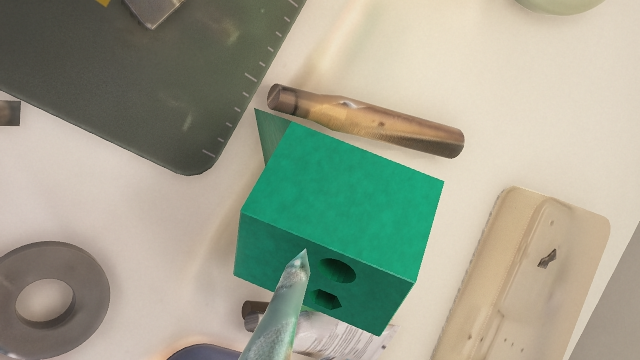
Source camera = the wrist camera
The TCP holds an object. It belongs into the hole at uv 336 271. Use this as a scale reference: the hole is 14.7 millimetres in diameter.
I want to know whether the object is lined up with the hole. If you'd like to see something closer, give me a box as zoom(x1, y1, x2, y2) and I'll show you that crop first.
zoom(110, 50, 420, 360)
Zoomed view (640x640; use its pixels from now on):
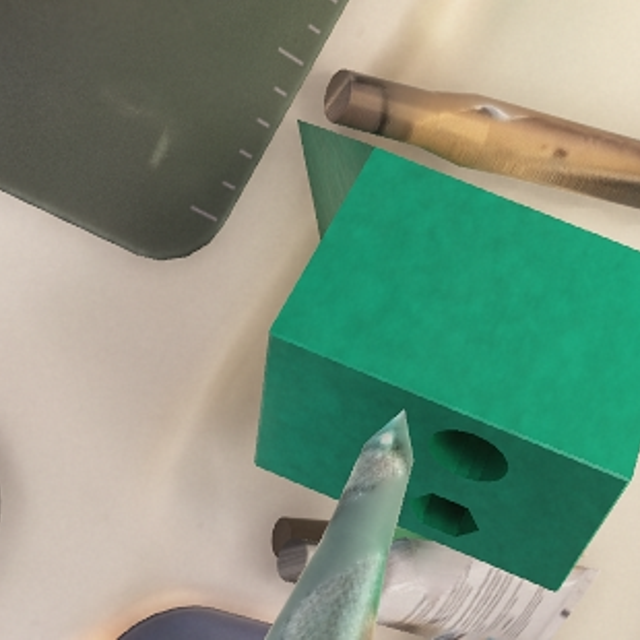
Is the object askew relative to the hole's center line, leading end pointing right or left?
left
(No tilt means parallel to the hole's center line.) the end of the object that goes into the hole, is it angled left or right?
left
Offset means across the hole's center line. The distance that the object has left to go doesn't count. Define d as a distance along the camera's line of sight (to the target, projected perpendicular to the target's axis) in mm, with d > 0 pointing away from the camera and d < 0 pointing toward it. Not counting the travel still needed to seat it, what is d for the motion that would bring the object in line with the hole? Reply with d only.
18.7
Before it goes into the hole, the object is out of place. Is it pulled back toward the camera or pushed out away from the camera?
Pulled back
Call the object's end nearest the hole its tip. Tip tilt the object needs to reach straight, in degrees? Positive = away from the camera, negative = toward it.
-4°
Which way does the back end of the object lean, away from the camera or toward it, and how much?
Toward the camera, 4 degrees.
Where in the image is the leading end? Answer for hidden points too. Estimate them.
[404, 409]
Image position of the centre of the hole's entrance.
[467, 456]
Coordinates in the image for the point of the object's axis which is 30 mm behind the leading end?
[346, 572]
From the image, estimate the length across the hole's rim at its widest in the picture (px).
85 px
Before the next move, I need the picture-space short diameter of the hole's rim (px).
44 px
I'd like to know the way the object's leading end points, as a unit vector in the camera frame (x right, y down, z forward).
[0.26, -0.69, 0.68]
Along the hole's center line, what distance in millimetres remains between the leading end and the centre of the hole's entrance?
7.9 mm
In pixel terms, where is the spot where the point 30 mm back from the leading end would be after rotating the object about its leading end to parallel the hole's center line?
[330, 573]
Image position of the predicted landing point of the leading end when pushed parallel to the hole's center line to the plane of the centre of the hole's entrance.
[421, 371]
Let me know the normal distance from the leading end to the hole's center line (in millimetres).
22.6 mm
